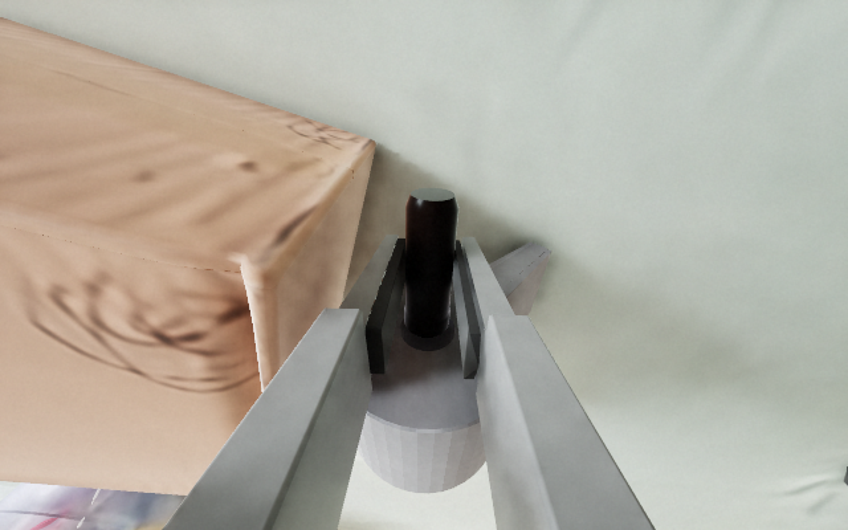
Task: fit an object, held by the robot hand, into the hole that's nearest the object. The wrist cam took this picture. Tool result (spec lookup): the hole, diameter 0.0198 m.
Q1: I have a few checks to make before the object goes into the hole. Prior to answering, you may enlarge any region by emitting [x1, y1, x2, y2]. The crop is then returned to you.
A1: [300, 170, 520, 390]
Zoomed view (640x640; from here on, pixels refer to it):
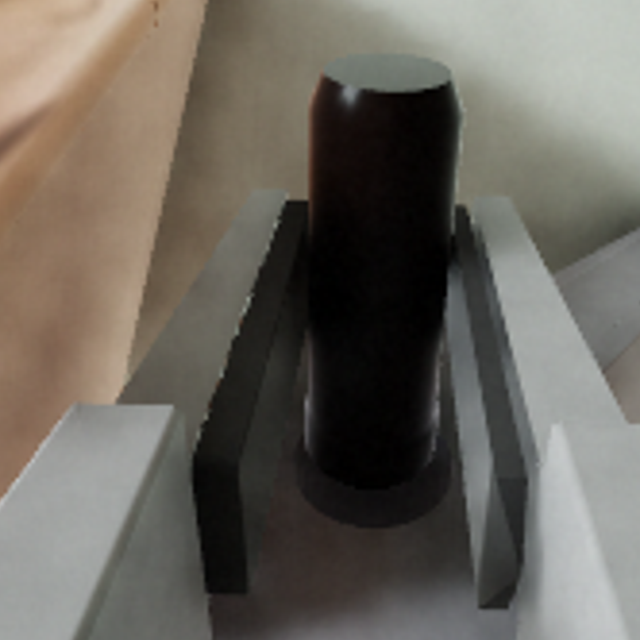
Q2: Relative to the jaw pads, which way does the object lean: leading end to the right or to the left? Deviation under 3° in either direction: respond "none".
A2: none
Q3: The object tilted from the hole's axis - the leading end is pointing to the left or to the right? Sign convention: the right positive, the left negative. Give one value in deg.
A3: 0
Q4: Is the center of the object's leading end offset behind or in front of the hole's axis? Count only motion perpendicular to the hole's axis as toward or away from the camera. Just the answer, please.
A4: Behind
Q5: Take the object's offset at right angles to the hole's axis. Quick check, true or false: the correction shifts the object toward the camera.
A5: True
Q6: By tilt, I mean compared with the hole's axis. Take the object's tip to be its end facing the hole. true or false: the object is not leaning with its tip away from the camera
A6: true
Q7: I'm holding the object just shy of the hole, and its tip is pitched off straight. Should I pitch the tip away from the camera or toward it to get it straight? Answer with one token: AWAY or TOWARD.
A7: AWAY
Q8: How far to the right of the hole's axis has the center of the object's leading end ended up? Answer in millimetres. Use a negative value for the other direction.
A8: -0.4
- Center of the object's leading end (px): (370, 439)
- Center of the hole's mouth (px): (372, 460)
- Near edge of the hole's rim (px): (370, 528)
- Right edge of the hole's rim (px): (453, 464)
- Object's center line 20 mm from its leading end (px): (376, 310)
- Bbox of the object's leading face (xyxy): [305, 395, 434, 489]
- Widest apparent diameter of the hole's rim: 162 px
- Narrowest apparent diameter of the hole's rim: 124 px
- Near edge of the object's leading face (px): (368, 489)
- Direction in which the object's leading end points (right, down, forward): [-0.03, 0.84, 0.53]
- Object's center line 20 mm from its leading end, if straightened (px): (374, 312)
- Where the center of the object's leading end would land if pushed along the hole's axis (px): (370, 441)
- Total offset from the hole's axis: 3.3 mm
